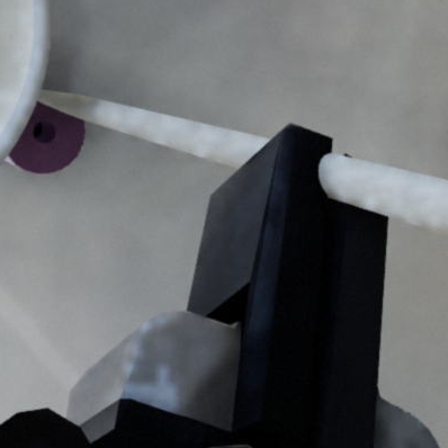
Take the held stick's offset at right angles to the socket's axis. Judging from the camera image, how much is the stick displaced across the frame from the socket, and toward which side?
2.1 mm toward the left

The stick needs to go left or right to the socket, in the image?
Right

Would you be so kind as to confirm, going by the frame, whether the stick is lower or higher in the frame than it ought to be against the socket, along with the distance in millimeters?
Higher, 9.9 mm
